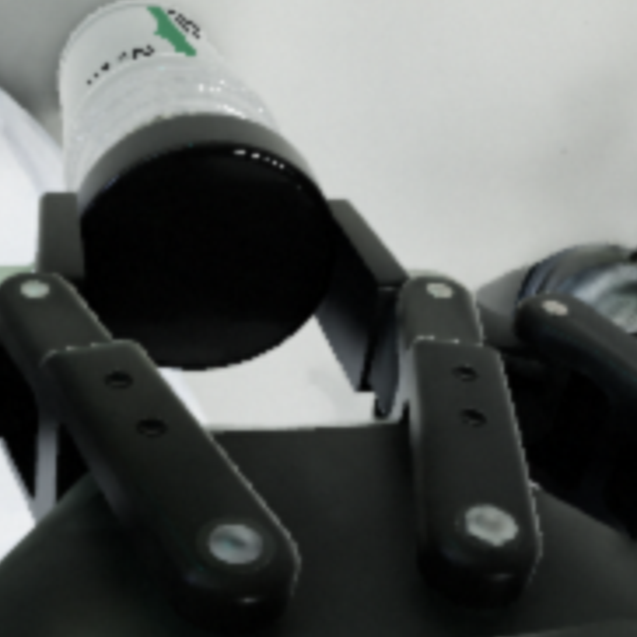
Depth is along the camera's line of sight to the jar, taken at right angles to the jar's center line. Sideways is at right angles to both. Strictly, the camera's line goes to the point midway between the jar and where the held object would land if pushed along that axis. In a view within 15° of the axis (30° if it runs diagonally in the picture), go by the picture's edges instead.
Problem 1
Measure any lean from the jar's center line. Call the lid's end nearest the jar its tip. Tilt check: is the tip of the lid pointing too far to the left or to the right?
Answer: right
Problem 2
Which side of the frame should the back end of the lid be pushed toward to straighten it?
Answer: Right
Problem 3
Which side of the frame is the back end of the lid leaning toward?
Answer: Left
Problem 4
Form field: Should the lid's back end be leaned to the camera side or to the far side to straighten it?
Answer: The back end should be leaned 6° to the camera side.
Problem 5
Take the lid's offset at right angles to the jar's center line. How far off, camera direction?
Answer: 4.5 mm too far from the camera.
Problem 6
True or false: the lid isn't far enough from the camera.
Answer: False
